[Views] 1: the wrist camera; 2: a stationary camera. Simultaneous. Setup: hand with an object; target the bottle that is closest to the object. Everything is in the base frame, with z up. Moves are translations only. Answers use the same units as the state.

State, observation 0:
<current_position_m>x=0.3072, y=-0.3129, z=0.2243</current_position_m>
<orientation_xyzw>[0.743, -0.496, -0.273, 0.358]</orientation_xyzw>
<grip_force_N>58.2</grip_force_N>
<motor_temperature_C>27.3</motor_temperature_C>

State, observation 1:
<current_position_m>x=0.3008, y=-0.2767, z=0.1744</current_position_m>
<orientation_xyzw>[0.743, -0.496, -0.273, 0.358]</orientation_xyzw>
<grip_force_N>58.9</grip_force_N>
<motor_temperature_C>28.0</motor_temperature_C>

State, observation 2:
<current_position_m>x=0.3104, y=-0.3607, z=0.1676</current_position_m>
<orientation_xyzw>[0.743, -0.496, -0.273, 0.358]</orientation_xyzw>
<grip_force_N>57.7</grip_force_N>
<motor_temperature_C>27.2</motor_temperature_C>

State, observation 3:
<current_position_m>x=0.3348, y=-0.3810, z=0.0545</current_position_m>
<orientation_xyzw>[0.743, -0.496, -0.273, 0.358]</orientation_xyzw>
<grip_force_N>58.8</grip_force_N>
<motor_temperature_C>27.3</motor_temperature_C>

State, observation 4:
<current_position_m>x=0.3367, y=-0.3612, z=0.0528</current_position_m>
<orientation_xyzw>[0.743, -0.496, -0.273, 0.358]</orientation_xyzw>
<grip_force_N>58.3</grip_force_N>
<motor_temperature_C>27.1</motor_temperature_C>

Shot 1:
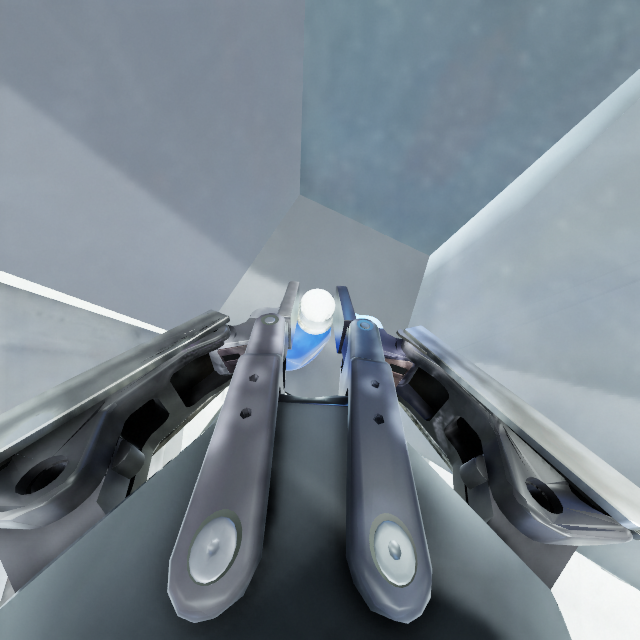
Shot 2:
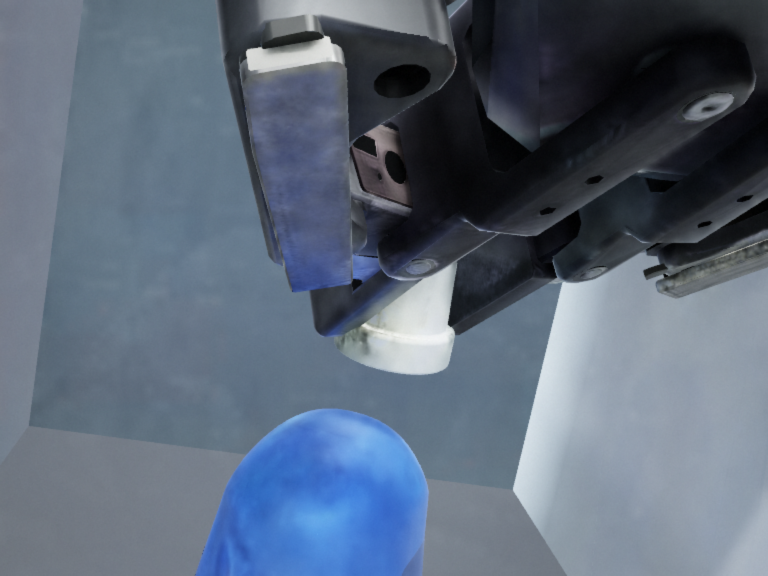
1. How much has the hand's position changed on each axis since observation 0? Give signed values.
x=0.0295, y=-0.0483, z=-0.1715
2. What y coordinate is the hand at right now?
-0.3612
